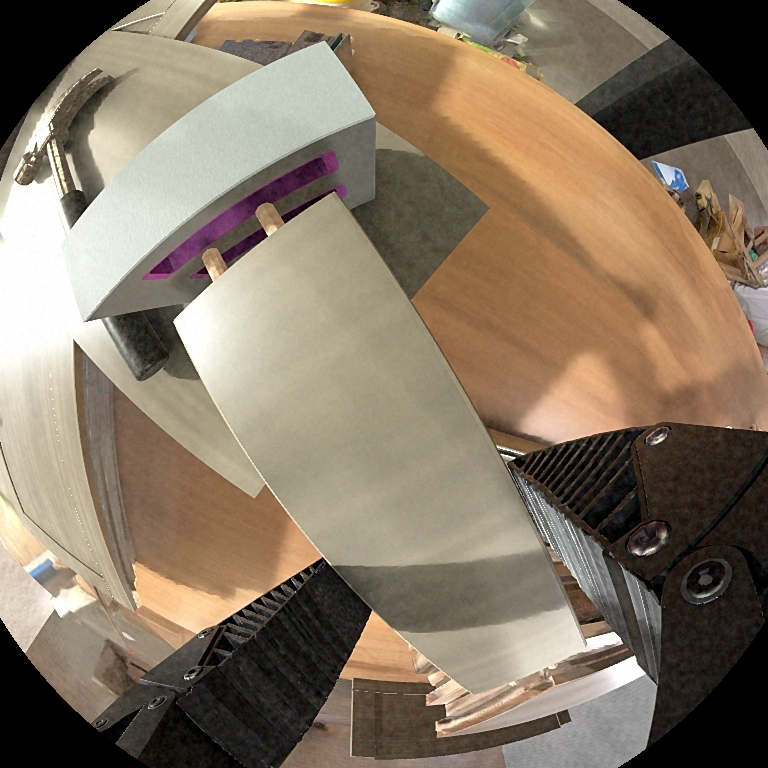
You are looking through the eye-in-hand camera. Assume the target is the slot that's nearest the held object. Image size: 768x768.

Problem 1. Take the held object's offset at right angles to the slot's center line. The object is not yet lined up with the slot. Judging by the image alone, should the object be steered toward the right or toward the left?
Toward the right
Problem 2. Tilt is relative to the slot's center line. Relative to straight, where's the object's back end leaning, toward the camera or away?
It's leaning toward the camera.
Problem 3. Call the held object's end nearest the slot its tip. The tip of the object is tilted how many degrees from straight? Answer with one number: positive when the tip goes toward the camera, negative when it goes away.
-13°
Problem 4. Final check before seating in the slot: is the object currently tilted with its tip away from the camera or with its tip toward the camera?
It is tilted with its tip 13° away from the camera.
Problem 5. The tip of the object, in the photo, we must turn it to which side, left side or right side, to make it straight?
right
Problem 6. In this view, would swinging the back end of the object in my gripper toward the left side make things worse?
No
